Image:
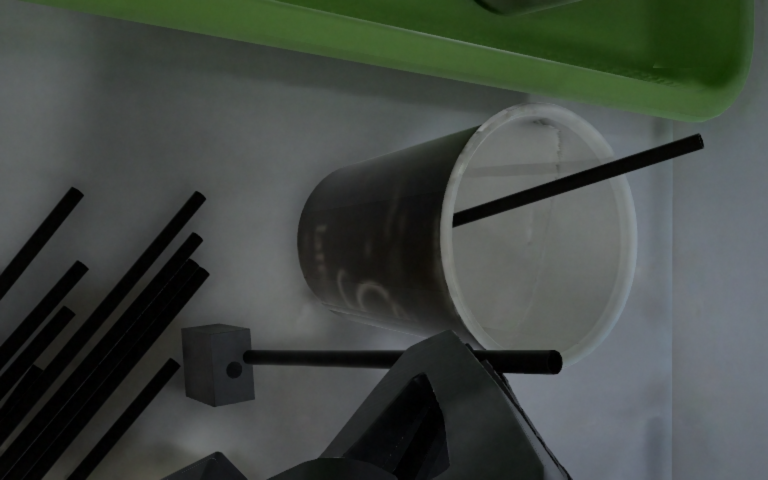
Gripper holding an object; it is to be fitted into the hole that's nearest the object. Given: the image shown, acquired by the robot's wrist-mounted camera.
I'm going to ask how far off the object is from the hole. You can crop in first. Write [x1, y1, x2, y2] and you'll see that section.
[190, 310, 290, 410]
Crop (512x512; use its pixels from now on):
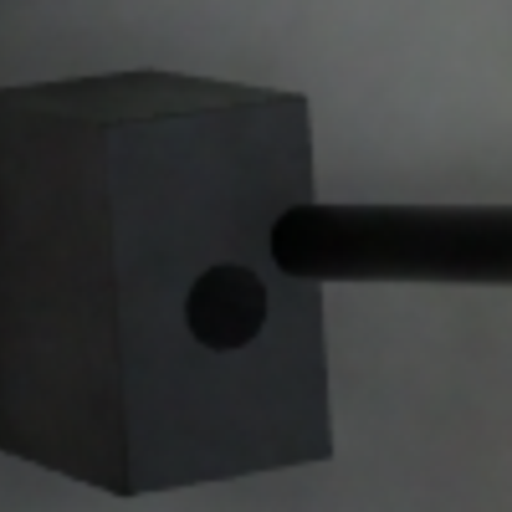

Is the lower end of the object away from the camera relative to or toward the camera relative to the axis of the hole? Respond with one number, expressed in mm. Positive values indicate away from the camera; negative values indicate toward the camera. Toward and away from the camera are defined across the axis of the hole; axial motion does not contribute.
3.3

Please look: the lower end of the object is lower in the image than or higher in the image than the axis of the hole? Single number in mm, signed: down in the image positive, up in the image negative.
-4.5

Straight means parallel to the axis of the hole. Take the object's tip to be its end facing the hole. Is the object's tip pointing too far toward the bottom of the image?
Yes

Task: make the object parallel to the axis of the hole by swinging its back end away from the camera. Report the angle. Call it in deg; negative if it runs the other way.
-1

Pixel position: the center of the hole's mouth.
[226, 307]

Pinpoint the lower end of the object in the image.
[304, 241]

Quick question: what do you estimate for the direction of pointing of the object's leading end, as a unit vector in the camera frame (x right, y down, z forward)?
[-0.59, 0.11, 0.80]

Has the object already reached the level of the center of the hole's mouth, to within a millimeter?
yes

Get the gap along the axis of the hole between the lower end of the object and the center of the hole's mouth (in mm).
0.3 mm

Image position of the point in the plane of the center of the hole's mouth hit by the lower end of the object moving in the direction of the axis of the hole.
[302, 241]

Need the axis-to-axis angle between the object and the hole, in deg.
6°
